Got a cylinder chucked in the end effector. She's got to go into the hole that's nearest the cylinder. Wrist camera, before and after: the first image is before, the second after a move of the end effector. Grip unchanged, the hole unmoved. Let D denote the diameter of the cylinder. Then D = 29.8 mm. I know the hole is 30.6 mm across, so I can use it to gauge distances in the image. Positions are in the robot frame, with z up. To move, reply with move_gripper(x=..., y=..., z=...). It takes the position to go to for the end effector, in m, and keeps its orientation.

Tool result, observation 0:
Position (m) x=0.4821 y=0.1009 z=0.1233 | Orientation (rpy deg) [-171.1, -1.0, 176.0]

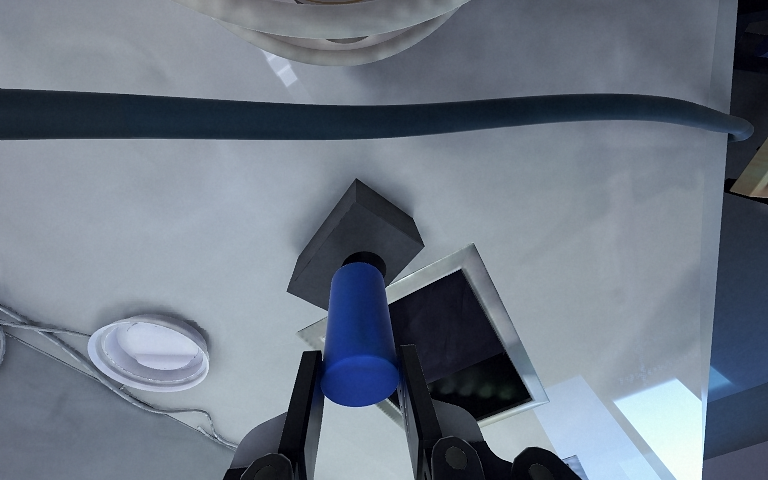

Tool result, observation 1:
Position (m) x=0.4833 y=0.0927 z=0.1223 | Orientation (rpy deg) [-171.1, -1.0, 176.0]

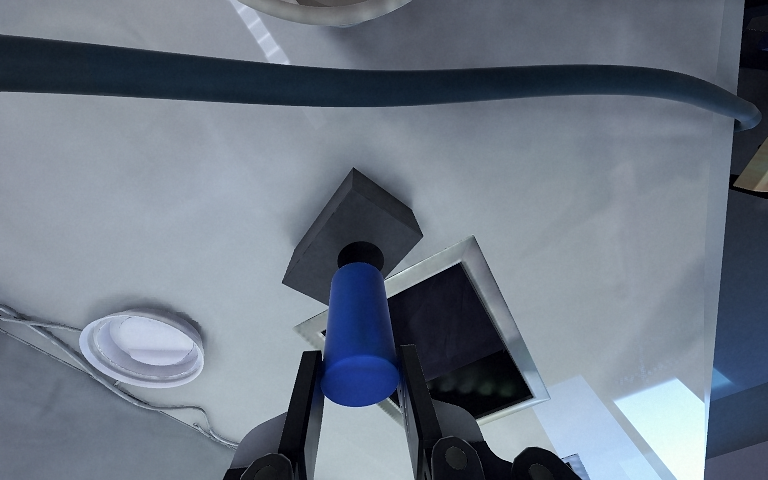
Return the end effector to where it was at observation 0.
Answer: move_gripper(x=0.4821, y=0.1009, z=0.1233)
